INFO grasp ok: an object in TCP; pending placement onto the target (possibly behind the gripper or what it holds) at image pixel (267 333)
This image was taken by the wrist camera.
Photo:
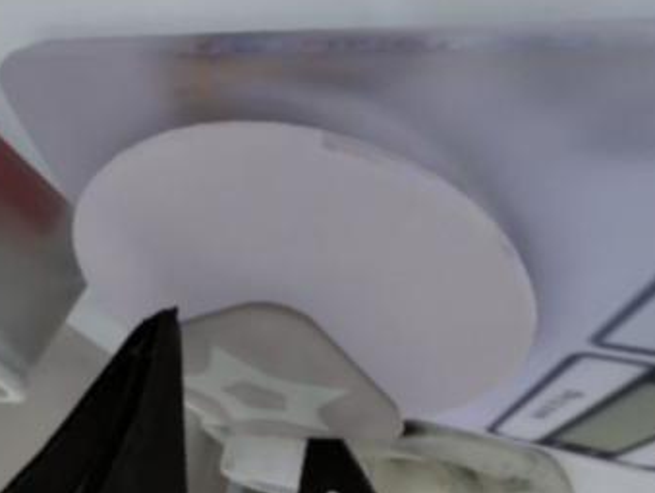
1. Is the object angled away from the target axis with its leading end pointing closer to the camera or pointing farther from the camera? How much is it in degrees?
0°

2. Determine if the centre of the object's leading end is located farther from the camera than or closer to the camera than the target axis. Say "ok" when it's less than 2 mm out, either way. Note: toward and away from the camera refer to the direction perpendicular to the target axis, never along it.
Farther

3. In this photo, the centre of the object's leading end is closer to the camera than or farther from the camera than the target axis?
Farther

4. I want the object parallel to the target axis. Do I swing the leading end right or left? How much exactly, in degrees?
3° right
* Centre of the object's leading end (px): (259, 378)
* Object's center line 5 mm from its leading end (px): (256, 392)
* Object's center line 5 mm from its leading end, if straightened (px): (256, 392)
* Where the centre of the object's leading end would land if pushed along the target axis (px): (263, 366)
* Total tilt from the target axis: 3°
